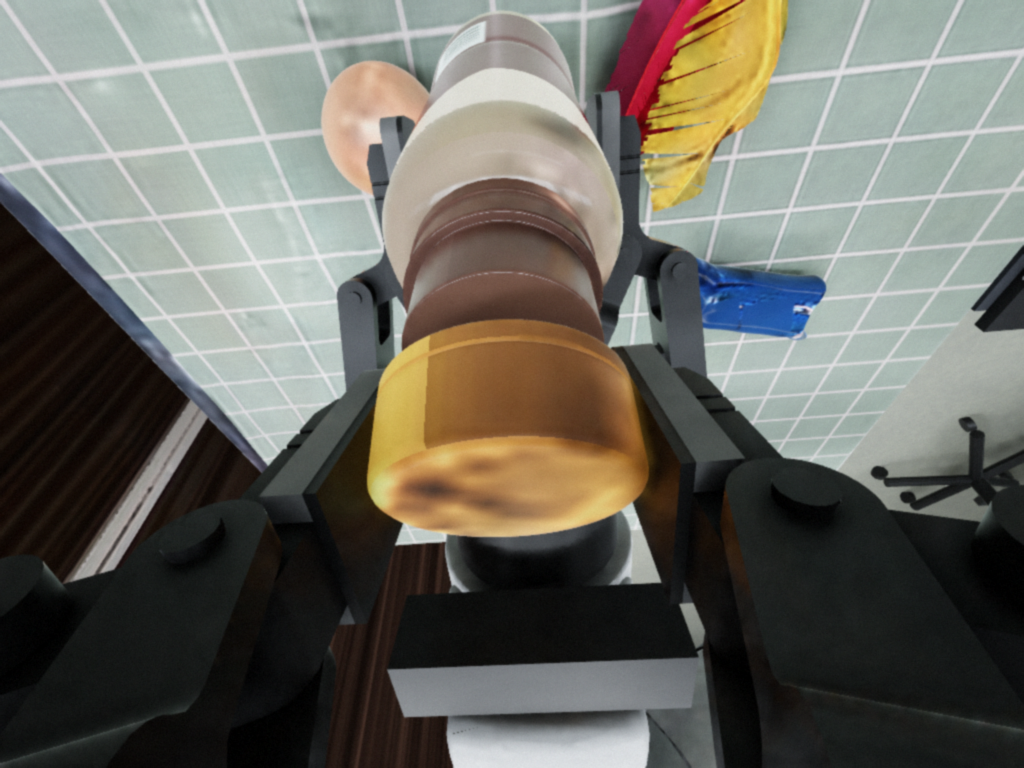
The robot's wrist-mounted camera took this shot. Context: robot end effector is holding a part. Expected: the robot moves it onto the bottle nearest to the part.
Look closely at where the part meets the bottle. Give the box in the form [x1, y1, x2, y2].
[290, 260, 640, 610]
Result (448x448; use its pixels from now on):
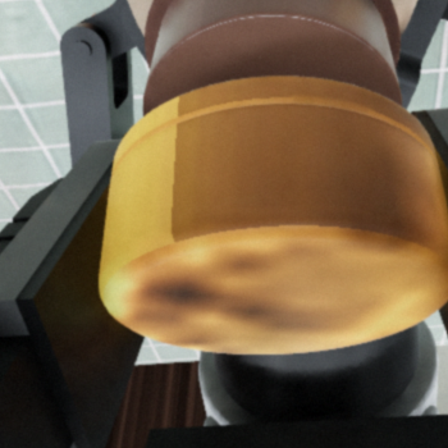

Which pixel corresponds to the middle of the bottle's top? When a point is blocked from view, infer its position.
(273, 127)

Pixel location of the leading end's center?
(275, 182)

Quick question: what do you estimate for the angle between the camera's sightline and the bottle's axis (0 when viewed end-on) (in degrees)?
43

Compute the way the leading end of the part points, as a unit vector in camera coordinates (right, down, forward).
[-0.05, -0.82, 0.56]

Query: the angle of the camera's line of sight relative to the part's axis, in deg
58

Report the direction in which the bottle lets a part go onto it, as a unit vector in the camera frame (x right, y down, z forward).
[-0.02, -0.72, 0.69]

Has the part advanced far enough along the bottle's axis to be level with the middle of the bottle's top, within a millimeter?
no

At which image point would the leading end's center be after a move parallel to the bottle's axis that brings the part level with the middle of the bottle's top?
(275, 139)

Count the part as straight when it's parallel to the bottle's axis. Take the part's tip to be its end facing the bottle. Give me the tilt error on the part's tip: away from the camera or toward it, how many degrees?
Toward the camera, 9°

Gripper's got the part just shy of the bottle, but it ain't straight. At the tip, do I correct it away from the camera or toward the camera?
Away

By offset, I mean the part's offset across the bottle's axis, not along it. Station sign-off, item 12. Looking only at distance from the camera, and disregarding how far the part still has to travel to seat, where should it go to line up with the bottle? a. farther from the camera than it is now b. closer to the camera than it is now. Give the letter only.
b

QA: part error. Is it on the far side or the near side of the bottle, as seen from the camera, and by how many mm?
Far side, 2.2 mm
